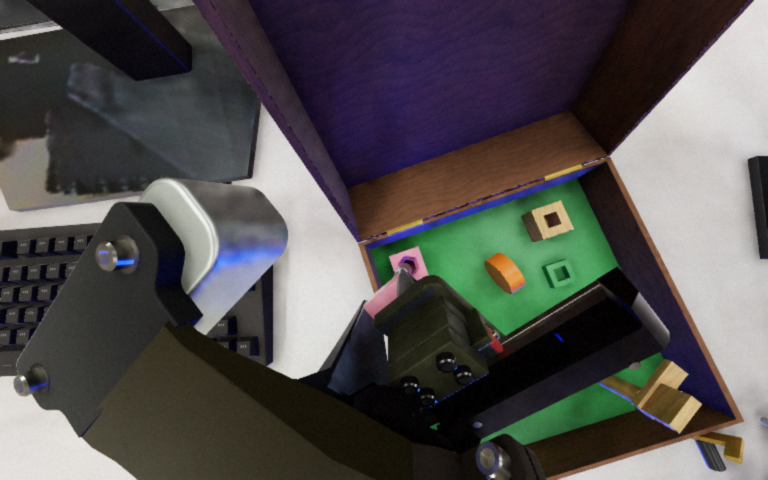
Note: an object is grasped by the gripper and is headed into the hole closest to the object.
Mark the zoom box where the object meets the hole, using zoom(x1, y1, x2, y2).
zoom(350, 210, 450, 310)
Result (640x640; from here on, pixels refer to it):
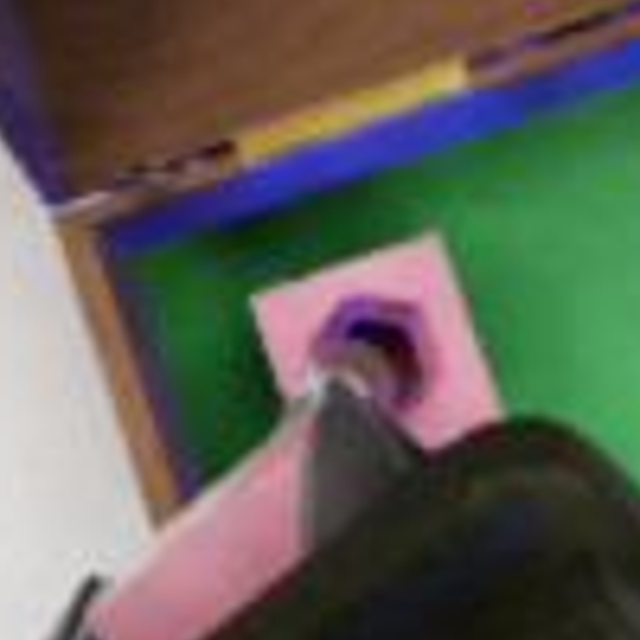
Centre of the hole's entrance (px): (376, 359)
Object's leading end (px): (350, 380)
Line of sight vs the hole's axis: 2.4°
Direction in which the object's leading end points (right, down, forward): [0.26, -0.20, 0.95]
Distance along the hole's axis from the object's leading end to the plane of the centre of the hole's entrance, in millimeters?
Hard to tell from nearly end-on: about 0 to 11 mm. A look from the side would help.
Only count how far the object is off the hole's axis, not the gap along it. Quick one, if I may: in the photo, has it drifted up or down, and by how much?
Down, 3 mm
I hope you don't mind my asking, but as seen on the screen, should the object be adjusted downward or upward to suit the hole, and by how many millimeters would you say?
Upward, 3 mm
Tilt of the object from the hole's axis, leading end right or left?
Right
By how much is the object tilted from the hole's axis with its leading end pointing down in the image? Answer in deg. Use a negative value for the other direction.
-18.8
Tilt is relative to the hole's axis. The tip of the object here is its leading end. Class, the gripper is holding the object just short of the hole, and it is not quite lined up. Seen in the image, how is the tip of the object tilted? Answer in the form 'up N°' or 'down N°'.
up 18.8°
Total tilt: 21.8°
